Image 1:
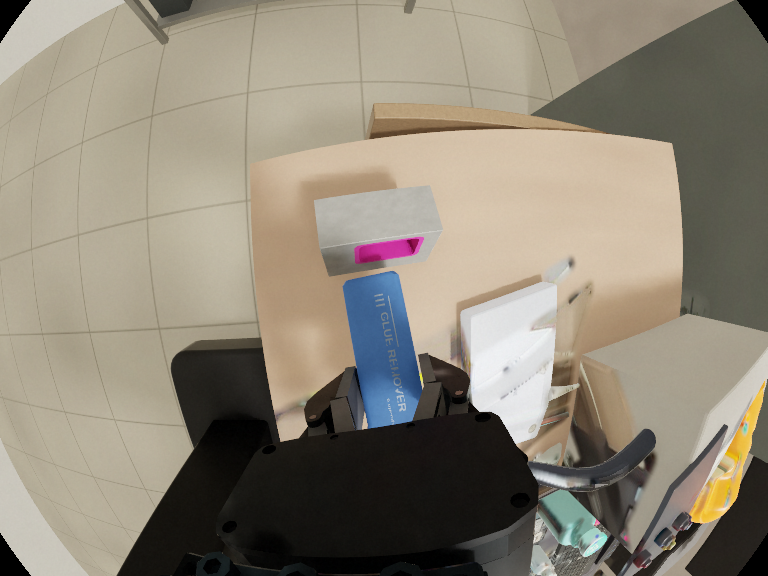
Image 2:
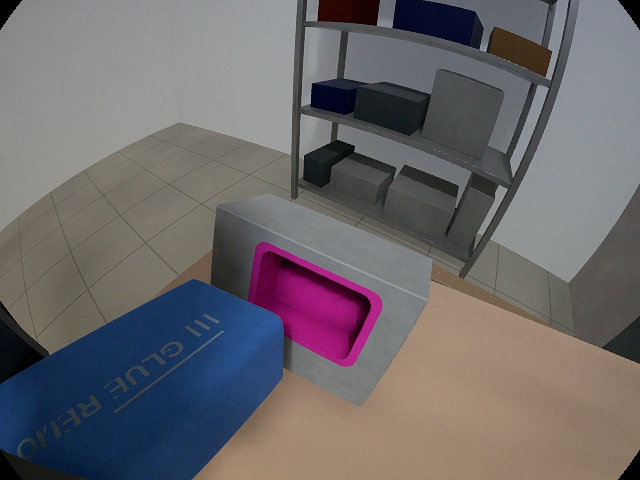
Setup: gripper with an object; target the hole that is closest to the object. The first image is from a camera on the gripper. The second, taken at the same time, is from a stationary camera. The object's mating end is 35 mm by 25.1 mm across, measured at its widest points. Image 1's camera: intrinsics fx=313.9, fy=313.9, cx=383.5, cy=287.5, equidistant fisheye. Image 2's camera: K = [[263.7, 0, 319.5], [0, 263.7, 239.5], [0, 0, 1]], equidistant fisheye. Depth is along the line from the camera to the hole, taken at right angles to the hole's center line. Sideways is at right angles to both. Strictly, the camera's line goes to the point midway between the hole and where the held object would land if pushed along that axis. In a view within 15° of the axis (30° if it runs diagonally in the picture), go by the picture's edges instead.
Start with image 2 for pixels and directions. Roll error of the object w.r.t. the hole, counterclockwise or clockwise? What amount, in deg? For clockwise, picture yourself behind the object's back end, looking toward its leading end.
10° counterclockwise
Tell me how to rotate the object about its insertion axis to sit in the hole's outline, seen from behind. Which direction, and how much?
Clockwise, 10 degrees
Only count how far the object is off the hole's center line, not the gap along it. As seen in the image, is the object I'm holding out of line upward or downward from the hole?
upward
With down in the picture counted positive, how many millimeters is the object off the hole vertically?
-9.3 mm
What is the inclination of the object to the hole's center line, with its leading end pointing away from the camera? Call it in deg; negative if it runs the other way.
-1
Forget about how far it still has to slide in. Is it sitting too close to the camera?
No
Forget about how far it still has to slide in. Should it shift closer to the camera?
Yes
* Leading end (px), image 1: [371, 279]
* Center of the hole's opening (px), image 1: [388, 250]
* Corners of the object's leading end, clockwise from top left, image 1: [342, 280], [396, 269], [398, 279], [350, 289]
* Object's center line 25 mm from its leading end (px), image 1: [378, 318]
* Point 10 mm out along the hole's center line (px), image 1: [391, 265]
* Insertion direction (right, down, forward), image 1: [-0.19, -0.95, 0.25]
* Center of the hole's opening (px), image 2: [304, 308]
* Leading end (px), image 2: [238, 325]
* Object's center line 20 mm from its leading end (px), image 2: [191, 363]
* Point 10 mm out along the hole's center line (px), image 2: [288, 324]
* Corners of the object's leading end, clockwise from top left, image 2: [197, 276], [286, 314], [285, 373], [206, 332]
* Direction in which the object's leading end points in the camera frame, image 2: [0.41, -0.27, 0.87]
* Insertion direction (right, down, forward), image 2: [0.41, -0.26, 0.87]
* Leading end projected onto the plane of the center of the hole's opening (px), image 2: [267, 303]
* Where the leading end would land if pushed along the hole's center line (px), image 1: [367, 257]
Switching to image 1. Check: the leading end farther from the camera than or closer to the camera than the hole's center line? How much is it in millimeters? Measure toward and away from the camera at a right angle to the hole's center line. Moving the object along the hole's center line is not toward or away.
4.3 mm farther
